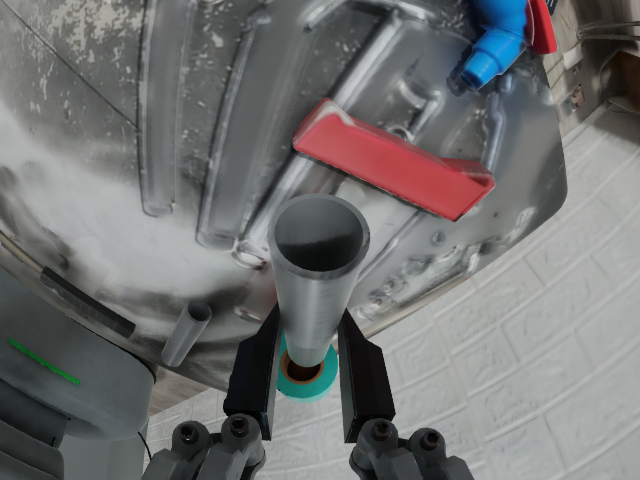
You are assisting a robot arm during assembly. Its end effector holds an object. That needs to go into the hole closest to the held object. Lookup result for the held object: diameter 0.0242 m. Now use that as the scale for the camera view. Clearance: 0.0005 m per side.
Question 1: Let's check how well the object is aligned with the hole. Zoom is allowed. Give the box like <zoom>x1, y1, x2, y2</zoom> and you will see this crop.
<zoom>220, 280, 370, 430</zoom>
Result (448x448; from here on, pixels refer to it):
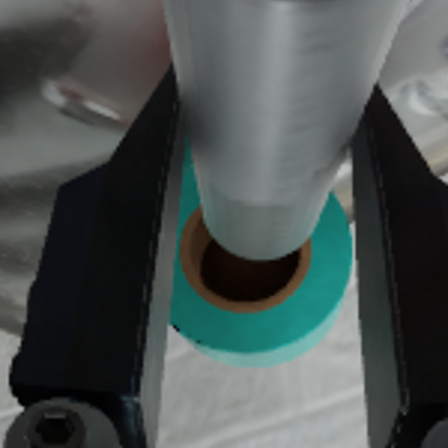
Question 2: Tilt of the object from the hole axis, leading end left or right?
Left
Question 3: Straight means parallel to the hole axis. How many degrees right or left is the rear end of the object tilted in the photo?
4° right.
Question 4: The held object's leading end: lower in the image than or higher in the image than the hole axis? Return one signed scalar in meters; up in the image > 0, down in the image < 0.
+0.0050
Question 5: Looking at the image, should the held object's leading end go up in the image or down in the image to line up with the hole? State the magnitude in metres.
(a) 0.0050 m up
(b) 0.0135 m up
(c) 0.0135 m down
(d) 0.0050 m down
d
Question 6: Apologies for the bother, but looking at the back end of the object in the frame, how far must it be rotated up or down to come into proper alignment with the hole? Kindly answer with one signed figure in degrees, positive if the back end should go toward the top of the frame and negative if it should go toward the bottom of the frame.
+4°
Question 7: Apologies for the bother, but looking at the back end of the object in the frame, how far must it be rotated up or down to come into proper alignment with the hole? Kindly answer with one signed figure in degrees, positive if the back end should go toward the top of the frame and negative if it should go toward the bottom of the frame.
+4°
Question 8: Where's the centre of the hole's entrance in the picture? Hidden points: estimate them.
(245, 249)
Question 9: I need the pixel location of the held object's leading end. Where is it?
(260, 203)
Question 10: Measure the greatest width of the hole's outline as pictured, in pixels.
111
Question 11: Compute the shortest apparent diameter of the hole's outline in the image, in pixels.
105
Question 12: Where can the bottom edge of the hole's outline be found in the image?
(244, 302)
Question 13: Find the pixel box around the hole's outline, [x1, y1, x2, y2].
[189, 197, 301, 302]
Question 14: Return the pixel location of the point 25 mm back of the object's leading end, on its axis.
(263, 174)
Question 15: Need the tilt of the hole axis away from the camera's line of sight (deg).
14
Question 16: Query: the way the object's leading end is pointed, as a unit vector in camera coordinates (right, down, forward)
[-0.06, 0.55, 0.83]
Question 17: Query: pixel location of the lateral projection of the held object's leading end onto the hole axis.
(238, 226)
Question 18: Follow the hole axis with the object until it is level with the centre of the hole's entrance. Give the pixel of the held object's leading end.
(264, 228)
